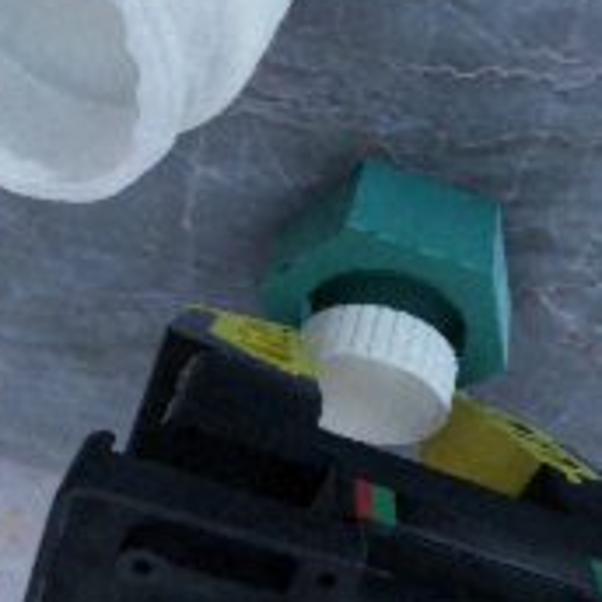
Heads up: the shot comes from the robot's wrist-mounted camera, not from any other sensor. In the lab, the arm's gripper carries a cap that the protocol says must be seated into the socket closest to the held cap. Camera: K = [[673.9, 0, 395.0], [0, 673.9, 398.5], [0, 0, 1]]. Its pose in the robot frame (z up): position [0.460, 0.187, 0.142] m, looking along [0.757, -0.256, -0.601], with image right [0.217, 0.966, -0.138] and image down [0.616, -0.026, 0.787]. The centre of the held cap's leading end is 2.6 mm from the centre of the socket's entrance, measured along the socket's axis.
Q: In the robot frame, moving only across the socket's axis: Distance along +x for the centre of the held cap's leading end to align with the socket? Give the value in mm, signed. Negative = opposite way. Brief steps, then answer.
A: Move right ≈ 0.2 mm, along [0.36, 0.93, 0.00]
Move farther from the camera ≈ -6.9 mm, along [0.93, -0.36, 0.00]
x: 0.2 × 0.36 + -6.9 × 0.93 = -6.3 mm
Answer: -6.3
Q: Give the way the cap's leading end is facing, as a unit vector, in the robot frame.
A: [-0.08, 0.06, -1.00]
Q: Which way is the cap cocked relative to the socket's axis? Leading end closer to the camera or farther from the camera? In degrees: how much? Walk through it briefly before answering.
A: Leading end at (377, 357)
10 mm back along its center line: (370, 388)
If it were straight, that would be at (371, 386)
The difference has a component of 2.2 px farther from the camera
At about 2.41 px/mm, that's 2.2 / 2.41 = 0.9 mm
Its tail end leans asin(0.9 / 10) = 5° that way, so its leading end points closer to the camera
Answer: closer, 5°
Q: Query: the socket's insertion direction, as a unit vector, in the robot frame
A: [0.00, 0.00, -1.00]
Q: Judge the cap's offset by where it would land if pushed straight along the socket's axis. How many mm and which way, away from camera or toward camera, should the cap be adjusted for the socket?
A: 6.9 mm toward the camera.
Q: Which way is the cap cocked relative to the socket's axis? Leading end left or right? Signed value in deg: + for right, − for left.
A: 2
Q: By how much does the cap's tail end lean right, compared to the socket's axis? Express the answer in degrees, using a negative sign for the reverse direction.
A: -2
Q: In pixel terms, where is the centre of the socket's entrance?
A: (383, 332)
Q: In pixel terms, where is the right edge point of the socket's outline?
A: (464, 349)
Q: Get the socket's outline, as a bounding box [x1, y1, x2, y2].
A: [301, 269, 466, 385]
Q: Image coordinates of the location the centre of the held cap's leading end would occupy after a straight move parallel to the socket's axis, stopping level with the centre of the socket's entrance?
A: (379, 349)
